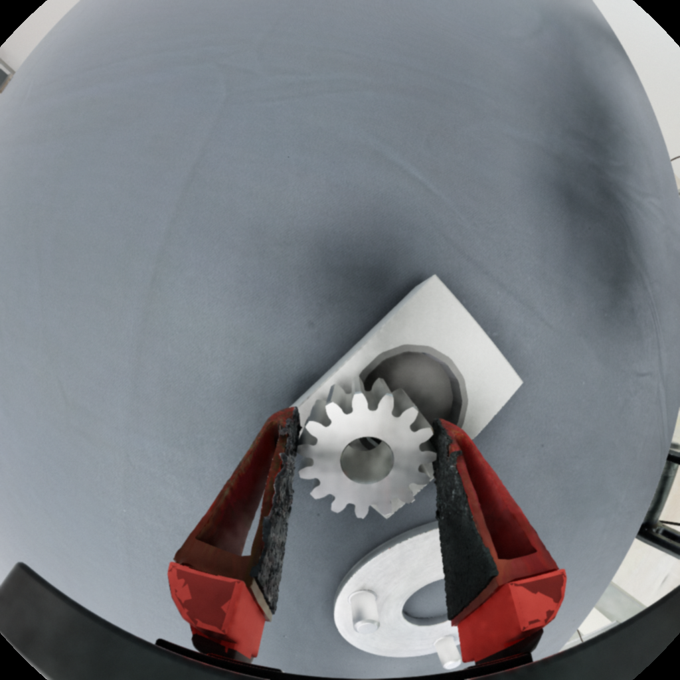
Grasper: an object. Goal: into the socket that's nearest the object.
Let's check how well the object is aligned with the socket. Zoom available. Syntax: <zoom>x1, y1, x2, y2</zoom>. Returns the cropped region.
<zoom>160, 310, 530, 680</zoom>
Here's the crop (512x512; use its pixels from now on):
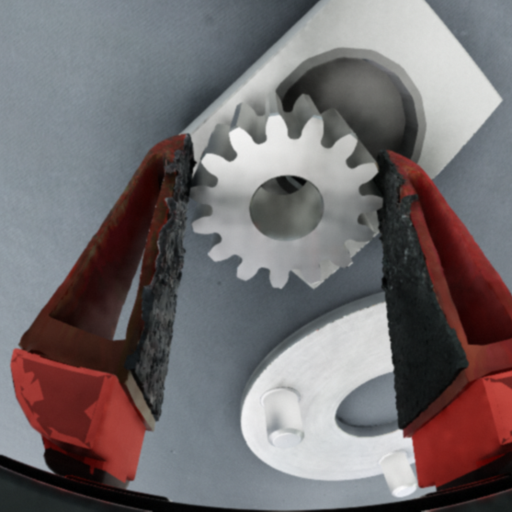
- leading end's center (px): (282, 168)
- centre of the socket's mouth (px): (348, 133)
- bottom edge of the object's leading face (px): (280, 237)
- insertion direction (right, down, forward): [-0.04, 0.01, 1.00]
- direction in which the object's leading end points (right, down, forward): [0.03, -0.05, 1.00]
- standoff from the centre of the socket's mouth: 8 mm
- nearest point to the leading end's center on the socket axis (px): (356, 139)
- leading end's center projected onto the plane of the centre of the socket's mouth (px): (278, 161)
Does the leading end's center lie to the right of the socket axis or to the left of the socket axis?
left
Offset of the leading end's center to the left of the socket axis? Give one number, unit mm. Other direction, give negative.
20
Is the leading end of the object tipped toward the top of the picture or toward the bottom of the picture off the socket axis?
up
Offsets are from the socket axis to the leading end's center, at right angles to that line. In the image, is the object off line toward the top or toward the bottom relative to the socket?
Toward the bottom
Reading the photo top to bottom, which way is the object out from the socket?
Toward the bottom
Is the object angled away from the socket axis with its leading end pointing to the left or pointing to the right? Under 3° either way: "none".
right
